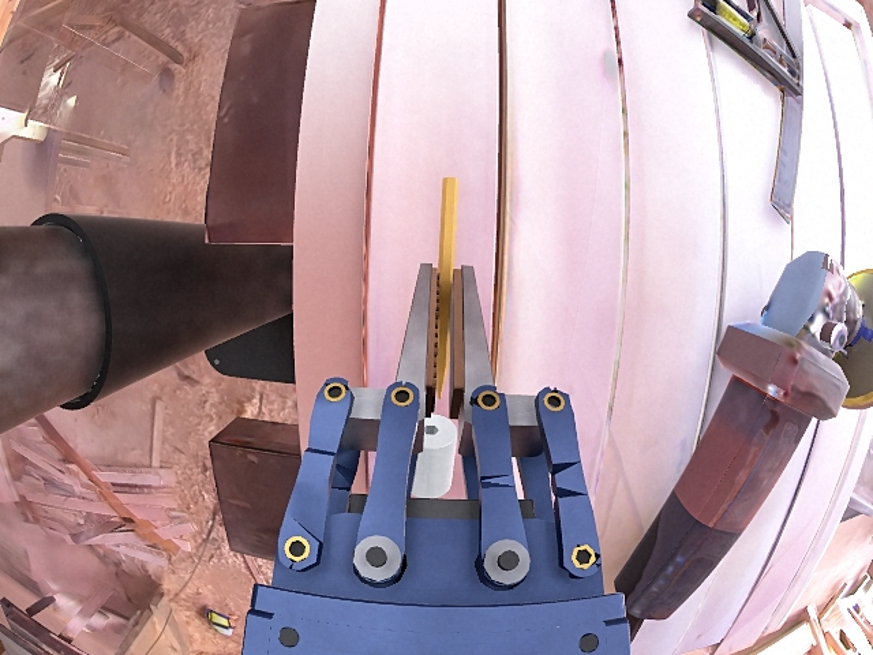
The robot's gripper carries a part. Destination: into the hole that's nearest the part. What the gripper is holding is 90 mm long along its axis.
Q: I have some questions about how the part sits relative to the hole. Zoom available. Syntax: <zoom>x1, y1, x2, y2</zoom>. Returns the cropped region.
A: <zoom>350, 320, 490, 460</zoom>
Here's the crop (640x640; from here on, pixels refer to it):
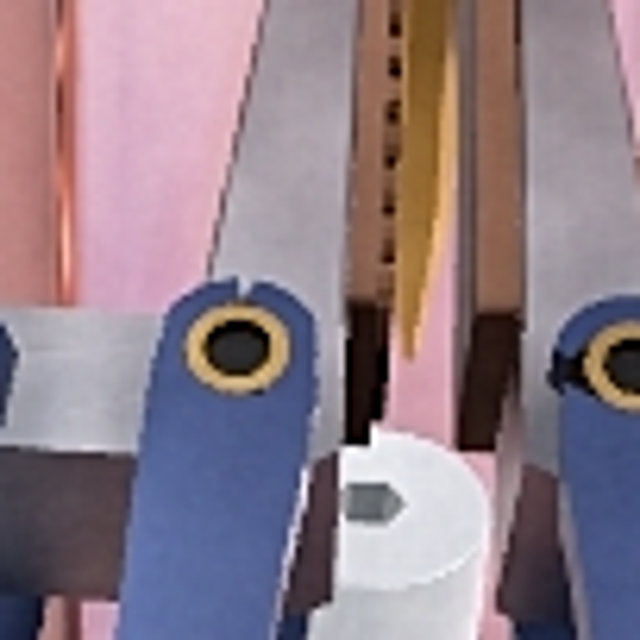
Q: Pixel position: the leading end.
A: (408, 359)
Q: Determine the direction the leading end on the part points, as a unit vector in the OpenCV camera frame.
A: [-0.05, 0.99, 0.16]
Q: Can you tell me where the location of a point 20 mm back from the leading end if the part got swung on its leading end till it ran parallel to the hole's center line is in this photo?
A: (421, 169)
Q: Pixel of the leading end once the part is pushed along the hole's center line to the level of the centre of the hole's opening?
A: (397, 505)
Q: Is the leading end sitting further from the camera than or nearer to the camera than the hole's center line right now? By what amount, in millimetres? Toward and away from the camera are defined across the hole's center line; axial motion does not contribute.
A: 0 mm
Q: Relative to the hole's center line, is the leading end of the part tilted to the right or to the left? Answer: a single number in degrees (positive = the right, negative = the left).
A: 1
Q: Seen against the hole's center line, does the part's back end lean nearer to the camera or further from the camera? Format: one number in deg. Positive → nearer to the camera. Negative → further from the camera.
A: -16
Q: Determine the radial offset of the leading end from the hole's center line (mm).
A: 3
